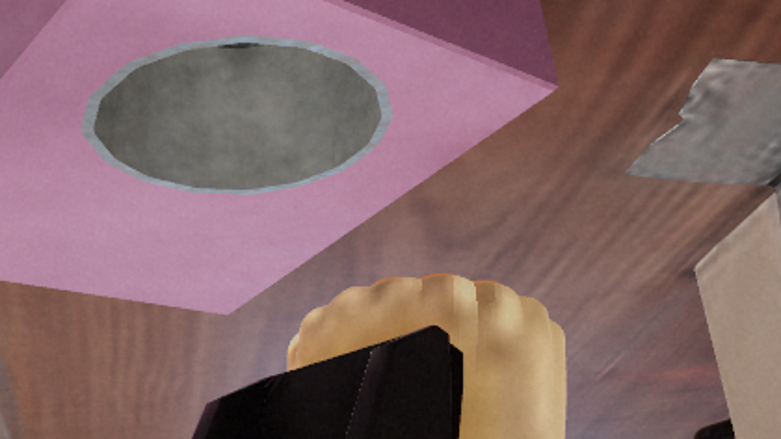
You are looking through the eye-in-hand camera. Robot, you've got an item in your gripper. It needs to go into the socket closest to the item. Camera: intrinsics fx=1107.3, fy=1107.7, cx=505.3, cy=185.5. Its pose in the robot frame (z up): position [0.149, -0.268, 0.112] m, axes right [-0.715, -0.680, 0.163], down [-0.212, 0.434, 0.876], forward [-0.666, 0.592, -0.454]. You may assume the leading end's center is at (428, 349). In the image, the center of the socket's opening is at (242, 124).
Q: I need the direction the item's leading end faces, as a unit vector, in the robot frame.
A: [-0.24, 0.10, -0.96]
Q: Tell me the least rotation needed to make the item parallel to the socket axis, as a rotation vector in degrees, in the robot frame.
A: [-6, -14, 0]
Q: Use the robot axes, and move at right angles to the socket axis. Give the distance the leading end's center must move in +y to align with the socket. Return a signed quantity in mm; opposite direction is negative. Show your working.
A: Move right ≈ -18.6 mm, along [-0.79, -0.62, 0.00]
Move away from the camera ≈ -8.0 mm, along [-0.62, 0.79, 0.00]
y: -18.6 × -0.62 + -8.0 × 0.79 = 5.2 mm
=> 5.2
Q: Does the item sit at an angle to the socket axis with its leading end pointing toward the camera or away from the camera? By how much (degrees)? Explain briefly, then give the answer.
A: If it were straight, the item would be seen about 71° from end-on
It's seen about 57° from end-on
Its rear end leans 71 - 57 = 14° toward the camera, so its leading end points away from the camera
=> Away, 14°
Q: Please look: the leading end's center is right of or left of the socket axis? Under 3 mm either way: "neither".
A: Right
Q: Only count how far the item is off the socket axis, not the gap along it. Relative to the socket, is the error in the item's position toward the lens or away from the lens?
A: Away from the lens
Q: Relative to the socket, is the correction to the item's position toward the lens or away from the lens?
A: Toward the lens
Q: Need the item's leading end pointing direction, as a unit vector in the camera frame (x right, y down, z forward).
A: [-0.06, -0.75, 0.66]
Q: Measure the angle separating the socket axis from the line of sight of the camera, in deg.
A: 58°
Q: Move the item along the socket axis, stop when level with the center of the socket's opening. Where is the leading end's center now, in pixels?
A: (399, 143)
